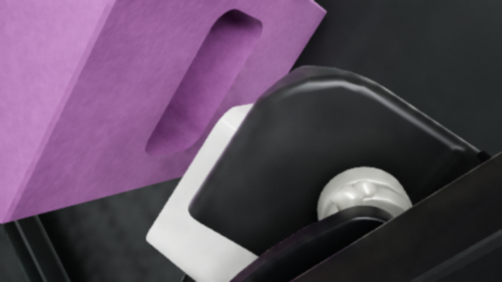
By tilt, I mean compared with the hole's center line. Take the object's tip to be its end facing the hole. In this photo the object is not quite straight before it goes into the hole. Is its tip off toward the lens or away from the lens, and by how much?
Toward the lens, 6°

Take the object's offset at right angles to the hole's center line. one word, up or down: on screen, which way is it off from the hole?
down

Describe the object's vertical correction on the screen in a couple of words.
Move it up
